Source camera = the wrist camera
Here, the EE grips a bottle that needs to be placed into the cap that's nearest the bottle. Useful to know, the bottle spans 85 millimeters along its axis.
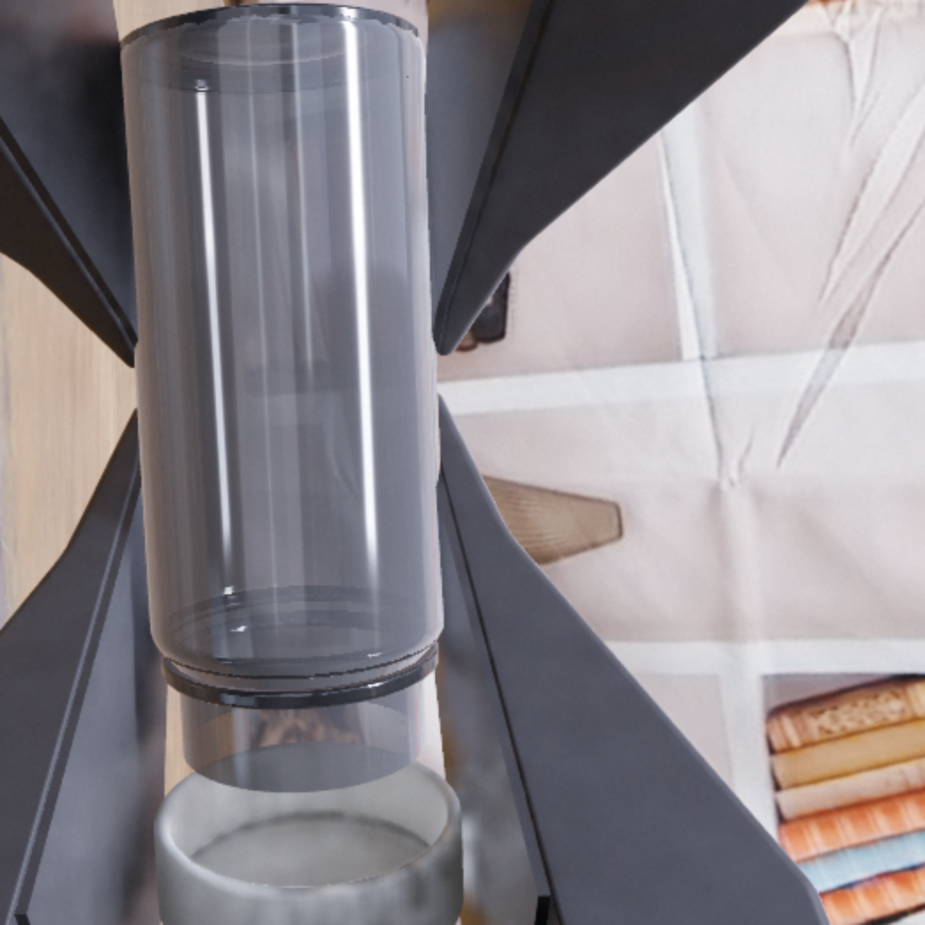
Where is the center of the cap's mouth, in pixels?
(307, 806)

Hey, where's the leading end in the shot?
(304, 740)

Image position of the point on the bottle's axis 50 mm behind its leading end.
(284, 339)

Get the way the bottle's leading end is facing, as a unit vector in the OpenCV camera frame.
[0.05, 1.00, 0.08]

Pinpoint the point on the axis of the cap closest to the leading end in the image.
(306, 776)

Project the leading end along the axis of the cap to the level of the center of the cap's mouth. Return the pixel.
(305, 767)

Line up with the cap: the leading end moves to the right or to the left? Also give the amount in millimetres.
0.0 mm

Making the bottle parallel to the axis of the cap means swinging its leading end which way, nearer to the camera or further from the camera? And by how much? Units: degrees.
Further, 3 degrees

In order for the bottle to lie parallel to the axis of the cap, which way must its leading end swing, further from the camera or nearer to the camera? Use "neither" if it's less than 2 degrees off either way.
Further

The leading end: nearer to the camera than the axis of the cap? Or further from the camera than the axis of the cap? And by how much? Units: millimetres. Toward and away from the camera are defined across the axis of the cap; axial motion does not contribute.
Further, 9.7 mm

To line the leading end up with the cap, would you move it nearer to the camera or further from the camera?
Nearer

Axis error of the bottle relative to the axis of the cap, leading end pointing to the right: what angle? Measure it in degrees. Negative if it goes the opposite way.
0

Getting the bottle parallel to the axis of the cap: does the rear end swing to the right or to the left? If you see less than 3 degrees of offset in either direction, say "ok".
ok
